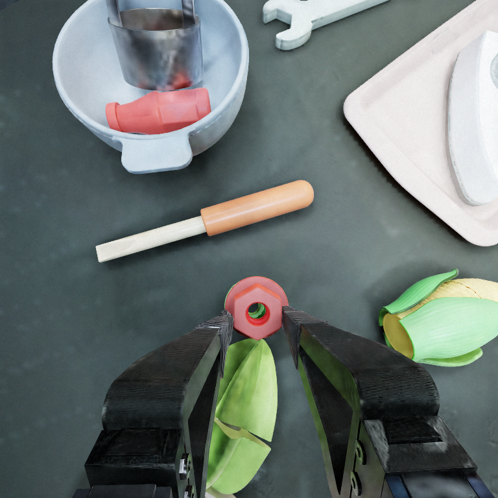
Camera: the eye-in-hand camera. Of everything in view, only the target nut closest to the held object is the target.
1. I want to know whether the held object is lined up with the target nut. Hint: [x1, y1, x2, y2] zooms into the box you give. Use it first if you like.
[200, 250, 320, 370]
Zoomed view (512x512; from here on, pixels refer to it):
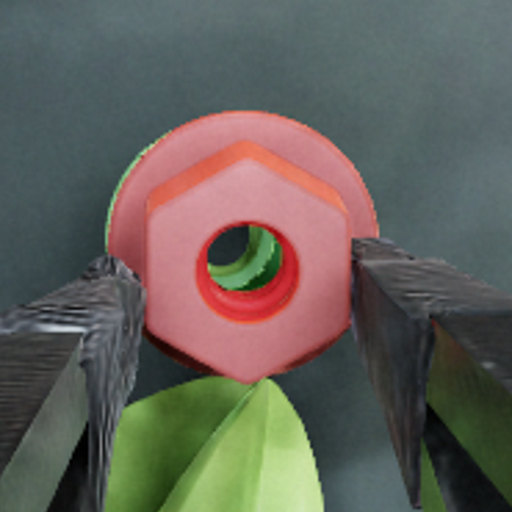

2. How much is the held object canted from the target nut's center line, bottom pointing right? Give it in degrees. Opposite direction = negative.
-1.6

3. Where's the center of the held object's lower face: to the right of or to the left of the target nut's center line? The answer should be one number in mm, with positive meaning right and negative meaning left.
3.1

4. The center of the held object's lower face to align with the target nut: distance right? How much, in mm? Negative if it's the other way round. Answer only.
-3.1

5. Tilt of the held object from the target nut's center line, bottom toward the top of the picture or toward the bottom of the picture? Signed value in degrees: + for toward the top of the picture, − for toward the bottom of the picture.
15.9

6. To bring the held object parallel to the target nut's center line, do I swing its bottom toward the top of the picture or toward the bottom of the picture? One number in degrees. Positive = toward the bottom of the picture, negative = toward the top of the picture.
15.9

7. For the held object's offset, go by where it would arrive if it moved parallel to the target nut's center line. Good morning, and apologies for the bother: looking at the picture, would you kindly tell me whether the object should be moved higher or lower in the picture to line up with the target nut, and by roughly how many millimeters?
Higher, by 1.5 mm
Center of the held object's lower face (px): (242, 242)
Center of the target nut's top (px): (219, 234)
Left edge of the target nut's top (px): (104, 234)
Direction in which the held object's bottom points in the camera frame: [-0.02, -0.06, 1.00]
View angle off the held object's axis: 15.6°
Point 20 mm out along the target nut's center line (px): (219, 231)

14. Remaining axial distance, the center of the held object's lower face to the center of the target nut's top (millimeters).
Unclear when looking along the axis: probably 22 to 41 mm. A look from the side would settle it.
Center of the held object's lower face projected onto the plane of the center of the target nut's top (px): (240, 244)
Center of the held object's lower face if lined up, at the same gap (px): (219, 231)
